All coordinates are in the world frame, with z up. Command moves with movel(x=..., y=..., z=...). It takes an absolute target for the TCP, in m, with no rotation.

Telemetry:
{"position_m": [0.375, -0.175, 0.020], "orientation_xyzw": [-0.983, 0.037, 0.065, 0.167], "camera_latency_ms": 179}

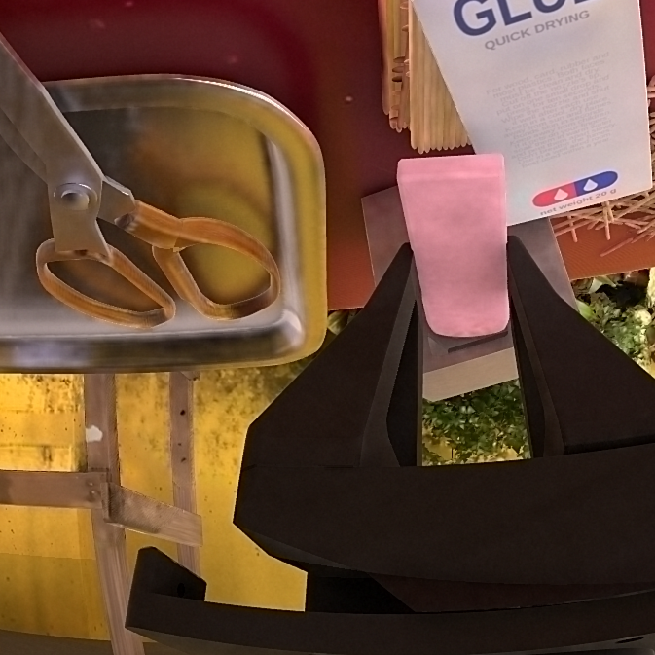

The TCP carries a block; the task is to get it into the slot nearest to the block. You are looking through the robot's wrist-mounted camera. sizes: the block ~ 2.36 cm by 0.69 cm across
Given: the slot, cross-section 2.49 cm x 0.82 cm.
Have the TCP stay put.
movel(x=0.375, y=-0.175, z=0.020)
